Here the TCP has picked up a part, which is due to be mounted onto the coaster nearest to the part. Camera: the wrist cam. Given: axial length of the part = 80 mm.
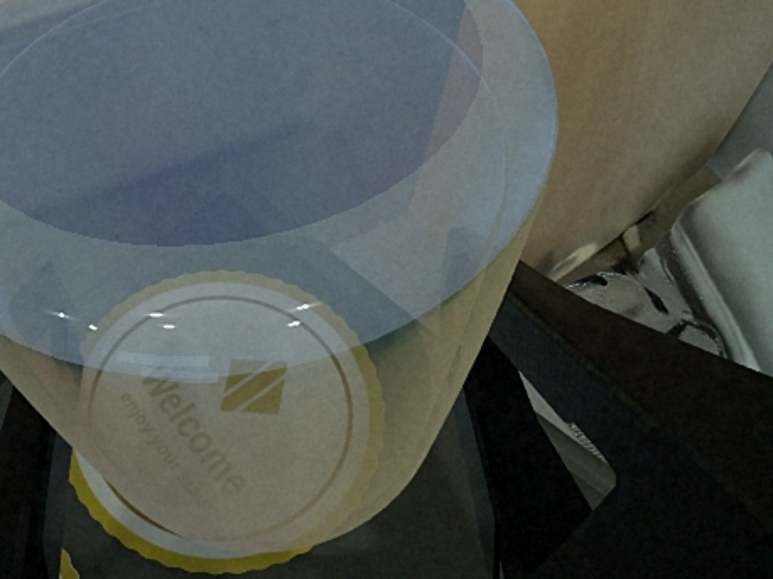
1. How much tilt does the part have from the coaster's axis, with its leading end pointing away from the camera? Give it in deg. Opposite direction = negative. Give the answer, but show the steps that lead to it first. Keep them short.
Leading end at (260, 376)
50 mm back along its center line: (235, 222)
If it were straight, that would be at (249, 250)
The difference has a component of 31.1 px further from the camera
At about 6.71 px/mm, that's 31.1 / 6.71 = 4.6 mm
Its top leans asin(4.6 / 50) = 5° that way, so its leading end points nearer to the camera
Answer: -5
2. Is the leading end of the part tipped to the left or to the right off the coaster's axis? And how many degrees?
1° right
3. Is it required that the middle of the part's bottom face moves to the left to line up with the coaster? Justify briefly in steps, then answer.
Leading end at (260, 376), coaster at (217, 411)
Gap along the axis ≈ 27.3 mm
Pushed straight on, it lands at (263, 410)
Its miss has a component of 44.9 px to the right
Scale that way ≈ 4.21 px/mm
Offset = 44.9 / 4.21 = 10.7 mm
Answer: Yes
